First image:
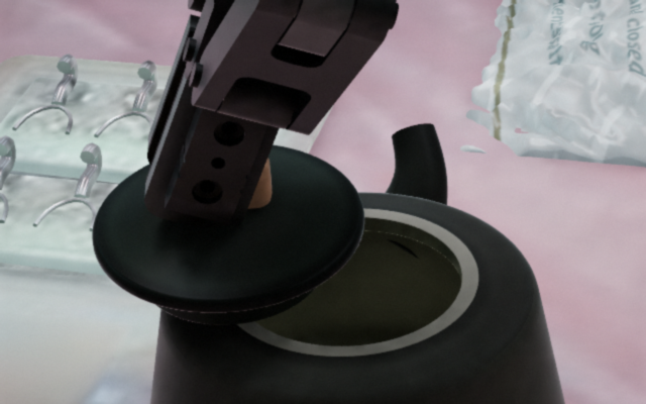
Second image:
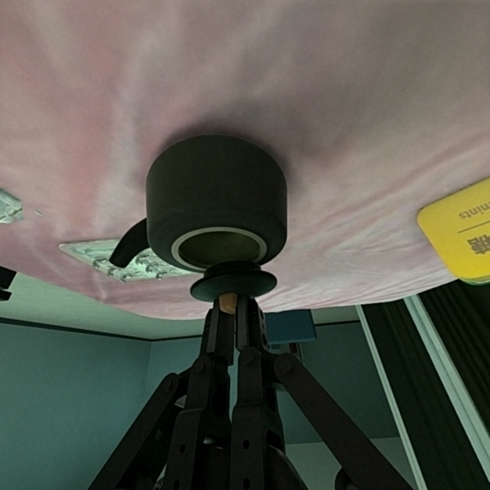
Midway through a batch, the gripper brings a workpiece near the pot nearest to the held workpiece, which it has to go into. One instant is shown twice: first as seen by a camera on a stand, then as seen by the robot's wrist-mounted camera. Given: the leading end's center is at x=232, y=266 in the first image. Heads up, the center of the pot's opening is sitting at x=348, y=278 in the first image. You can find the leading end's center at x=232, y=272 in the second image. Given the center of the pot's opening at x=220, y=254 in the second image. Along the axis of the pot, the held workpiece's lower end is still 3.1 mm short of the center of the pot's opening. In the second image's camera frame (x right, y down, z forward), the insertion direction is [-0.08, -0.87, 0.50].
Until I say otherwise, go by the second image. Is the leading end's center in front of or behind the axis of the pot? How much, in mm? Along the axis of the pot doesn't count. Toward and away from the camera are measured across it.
behind, 25 mm
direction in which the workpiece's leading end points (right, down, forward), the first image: [0.06, 0.81, 0.58]
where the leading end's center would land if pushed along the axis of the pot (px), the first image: x=233, y=278
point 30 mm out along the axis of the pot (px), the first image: x=342, y=164
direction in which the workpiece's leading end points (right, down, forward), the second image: [-0.13, -0.86, 0.50]
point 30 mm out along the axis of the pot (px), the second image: x=221, y=302

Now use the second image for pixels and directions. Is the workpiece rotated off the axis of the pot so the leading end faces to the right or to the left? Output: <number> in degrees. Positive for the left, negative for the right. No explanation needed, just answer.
3
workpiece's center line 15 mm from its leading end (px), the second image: x=235, y=293
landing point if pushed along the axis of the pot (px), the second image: x=232, y=269

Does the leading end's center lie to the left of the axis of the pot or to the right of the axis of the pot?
right

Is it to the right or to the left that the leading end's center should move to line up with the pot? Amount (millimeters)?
left, 8 mm

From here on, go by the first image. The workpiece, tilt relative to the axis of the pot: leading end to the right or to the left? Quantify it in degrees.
right, 1°
